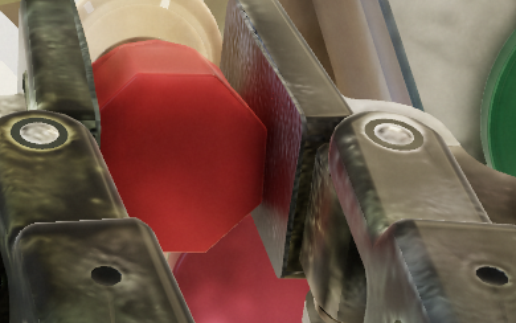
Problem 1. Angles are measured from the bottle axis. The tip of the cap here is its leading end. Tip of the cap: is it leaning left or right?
Left.

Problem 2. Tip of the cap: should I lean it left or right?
Right.
